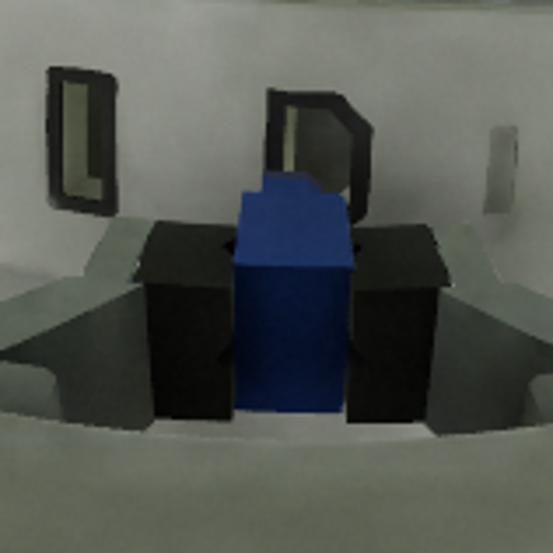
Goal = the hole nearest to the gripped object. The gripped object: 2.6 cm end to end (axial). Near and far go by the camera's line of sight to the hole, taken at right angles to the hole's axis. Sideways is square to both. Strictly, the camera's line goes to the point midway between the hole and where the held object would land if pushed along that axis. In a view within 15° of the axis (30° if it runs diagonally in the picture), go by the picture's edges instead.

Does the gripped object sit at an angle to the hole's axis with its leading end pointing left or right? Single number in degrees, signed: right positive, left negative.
-11
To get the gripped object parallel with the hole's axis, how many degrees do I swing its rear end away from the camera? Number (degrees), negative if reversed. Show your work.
Leading end at (290, 224)
20 mm back along its center line: (290, 312)
If it were straight, that would be at (262, 288)
The difference has a component of 13.6 px away from the camera
At about 7.6 px/mm, that's 13.6 / 7.6 = 1.8 mm
Its rear end leans asin(1.8 / 20) = 5° that way, so its leading end points toward the camera
=> -5
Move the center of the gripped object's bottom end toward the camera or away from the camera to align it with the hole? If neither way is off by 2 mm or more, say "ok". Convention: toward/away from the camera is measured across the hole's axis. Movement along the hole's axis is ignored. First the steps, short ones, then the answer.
Leading end at (290, 224), hole at (316, 168)
Gap along the axis ≈ 12.1 mm
Pushed straight in, it lands at (303, 195)
Its miss has a component of 29.8 px away from the camera
Scale that way ≈ 6.23 px/mm
Offset = 29.8 / 6.23 = 4.8 mm
=> toward
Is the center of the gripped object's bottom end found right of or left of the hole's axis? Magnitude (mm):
0.2 mm left
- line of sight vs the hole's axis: 19°
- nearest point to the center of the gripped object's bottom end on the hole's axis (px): (304, 195)
